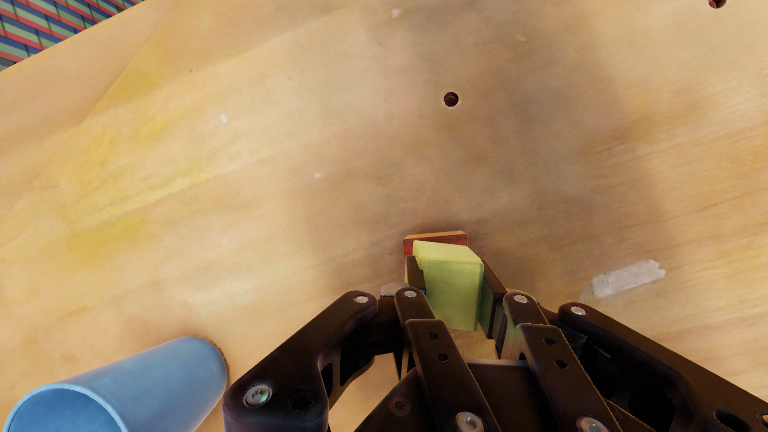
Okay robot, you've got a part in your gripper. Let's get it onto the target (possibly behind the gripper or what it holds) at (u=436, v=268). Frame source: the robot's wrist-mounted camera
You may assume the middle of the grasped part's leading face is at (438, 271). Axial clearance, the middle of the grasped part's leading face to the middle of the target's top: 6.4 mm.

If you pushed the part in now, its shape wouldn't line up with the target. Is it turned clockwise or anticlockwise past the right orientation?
It's turned clockwise past it.

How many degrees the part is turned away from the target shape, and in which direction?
9° clockwise

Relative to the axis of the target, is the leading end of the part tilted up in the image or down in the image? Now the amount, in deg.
11° up

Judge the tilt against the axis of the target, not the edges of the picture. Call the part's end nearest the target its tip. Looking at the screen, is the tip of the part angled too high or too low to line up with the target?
Too high

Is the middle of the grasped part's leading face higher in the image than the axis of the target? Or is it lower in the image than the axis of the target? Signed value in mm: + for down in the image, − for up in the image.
0.1

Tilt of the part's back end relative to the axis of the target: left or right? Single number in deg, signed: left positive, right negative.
-2
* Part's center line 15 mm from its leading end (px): (440, 282)
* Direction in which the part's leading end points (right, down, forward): [0.11, -0.21, 0.97]
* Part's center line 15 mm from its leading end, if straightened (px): (439, 276)
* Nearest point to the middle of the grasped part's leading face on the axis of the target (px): (437, 270)
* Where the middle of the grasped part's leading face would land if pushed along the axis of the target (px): (437, 268)
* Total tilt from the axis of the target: 11°
